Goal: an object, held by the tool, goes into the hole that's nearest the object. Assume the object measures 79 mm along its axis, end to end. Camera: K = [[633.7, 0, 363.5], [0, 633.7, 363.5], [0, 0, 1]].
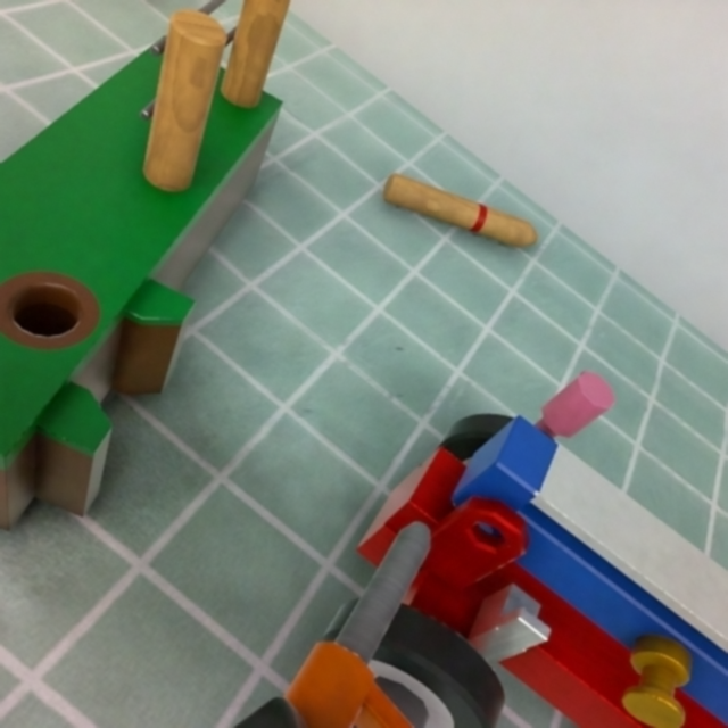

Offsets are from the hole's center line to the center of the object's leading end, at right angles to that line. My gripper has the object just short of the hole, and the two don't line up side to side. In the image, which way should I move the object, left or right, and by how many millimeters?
Right, 15 mm
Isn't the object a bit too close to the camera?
Yes
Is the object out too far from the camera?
No
